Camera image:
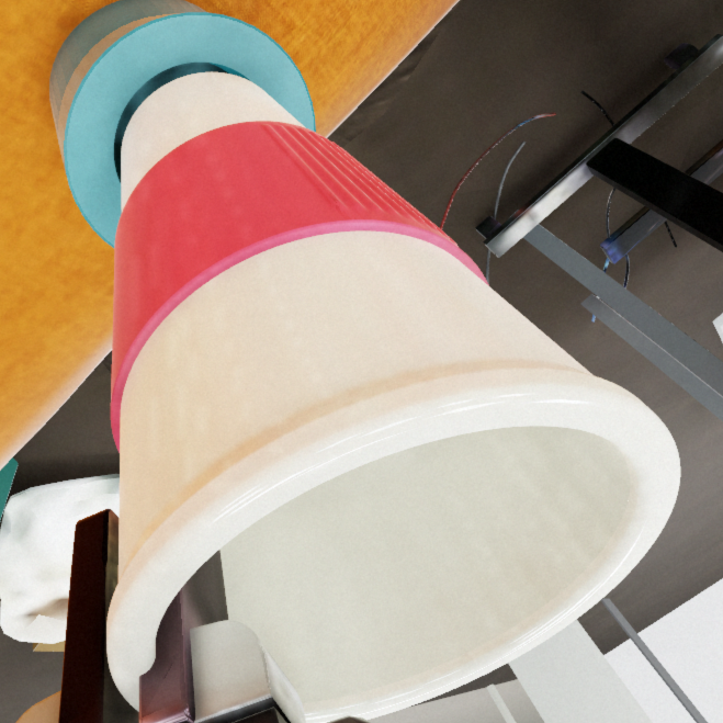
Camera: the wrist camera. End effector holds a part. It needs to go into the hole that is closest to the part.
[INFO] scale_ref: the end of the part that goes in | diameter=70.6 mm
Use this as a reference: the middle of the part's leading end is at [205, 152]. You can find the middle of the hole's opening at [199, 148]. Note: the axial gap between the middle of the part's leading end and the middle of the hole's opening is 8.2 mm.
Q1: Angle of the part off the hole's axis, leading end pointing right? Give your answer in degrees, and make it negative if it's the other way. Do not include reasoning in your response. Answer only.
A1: 6.2

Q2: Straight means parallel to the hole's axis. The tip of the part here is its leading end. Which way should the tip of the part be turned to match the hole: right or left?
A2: Left

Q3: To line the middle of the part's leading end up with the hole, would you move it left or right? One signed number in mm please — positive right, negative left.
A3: -0.3

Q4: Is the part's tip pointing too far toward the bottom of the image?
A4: No

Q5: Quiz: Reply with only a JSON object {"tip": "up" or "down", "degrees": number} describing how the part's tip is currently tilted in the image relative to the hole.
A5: {"tip": "up", "degrees": 13.0}
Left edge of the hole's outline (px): [113, 154]
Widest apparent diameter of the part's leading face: 168 px
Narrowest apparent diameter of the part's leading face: 148 px
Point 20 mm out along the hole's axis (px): [214, 159]
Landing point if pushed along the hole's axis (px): [199, 148]
